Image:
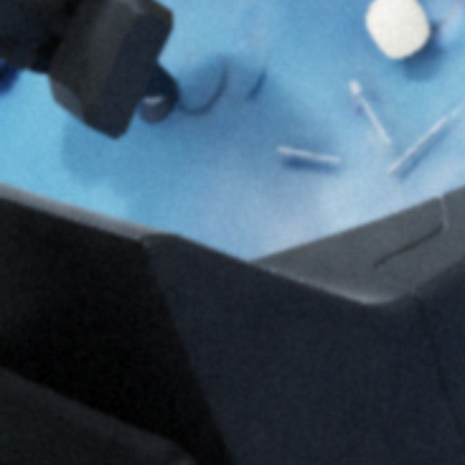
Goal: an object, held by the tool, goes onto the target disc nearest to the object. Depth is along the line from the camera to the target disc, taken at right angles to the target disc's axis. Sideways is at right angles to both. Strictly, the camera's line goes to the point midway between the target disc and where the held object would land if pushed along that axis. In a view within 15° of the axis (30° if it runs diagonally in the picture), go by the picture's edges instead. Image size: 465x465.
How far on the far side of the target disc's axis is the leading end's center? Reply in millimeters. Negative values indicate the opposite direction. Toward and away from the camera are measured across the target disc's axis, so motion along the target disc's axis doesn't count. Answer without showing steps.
-1.3
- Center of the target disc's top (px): (156, 97)
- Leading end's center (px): (158, 88)
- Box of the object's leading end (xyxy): [144, 73, 172, 103]
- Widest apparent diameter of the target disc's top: 53 px
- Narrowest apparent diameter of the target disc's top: 34 px
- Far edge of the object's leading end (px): (150, 81)
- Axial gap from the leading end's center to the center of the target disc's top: 4.3 mm
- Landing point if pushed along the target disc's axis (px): (162, 92)
